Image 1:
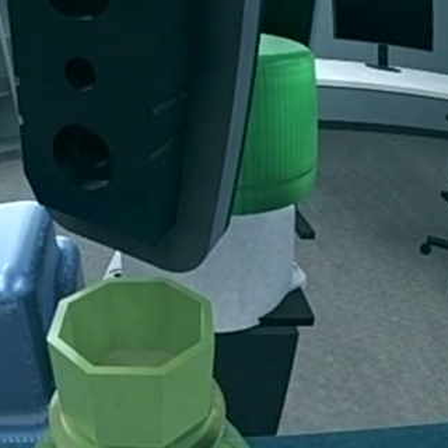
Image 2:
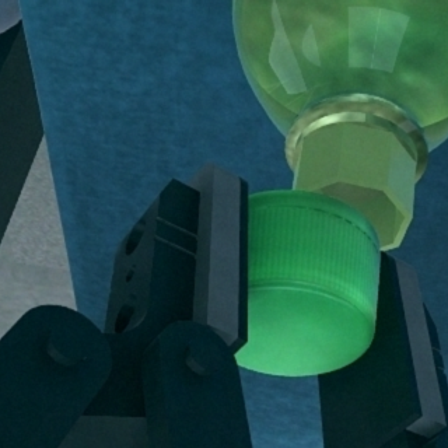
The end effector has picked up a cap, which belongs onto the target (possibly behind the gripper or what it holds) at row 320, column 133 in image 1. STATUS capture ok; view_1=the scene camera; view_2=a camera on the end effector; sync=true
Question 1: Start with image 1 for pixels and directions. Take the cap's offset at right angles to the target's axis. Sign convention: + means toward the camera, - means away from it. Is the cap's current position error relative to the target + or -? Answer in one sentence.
The error is -.

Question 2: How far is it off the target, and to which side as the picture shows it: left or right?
11.5 mm to the right

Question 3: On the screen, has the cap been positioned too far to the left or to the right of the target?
It has been positioned too far to the right.

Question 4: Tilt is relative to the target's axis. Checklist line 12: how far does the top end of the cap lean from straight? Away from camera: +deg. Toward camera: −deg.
-3°

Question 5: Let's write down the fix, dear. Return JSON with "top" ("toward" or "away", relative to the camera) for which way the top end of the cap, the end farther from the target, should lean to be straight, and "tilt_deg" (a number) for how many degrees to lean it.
{"top": "away", "tilt_deg": 3}

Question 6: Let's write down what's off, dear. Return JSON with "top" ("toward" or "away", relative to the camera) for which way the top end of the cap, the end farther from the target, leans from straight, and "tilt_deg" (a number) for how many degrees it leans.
{"top": "toward", "tilt_deg": 3}
